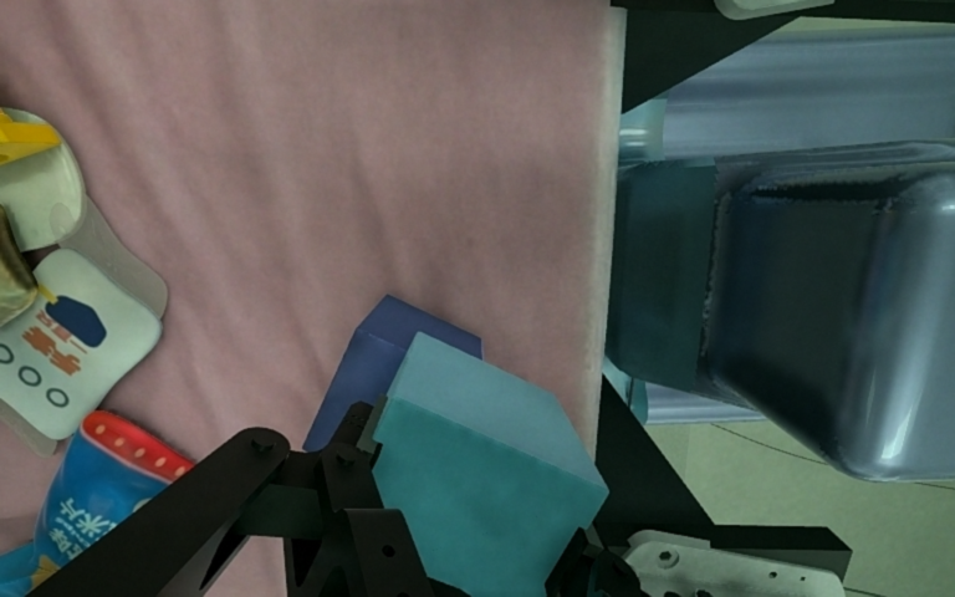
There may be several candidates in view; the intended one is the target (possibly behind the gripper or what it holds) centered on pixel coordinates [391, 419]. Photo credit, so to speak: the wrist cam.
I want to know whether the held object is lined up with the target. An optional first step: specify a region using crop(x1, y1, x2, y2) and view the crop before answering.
crop(180, 67, 710, 597)
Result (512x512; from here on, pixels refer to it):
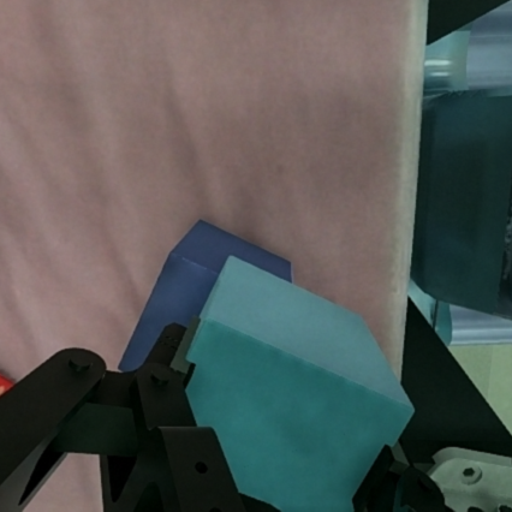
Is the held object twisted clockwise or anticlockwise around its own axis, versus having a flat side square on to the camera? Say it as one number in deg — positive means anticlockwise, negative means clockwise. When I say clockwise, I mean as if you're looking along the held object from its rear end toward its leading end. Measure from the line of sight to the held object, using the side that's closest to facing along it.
-25
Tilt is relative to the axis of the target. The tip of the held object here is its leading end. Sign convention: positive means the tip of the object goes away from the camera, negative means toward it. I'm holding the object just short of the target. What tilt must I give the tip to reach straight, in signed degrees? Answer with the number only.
-4
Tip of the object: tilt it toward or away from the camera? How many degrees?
Toward, 4°
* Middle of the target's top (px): (204, 340)
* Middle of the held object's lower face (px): (264, 347)
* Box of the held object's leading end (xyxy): [168, 253, 362, 432]
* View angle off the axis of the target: 33 deg
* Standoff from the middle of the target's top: 6.3 mm
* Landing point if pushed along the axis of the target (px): (265, 340)
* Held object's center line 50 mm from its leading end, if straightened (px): (258, 425)
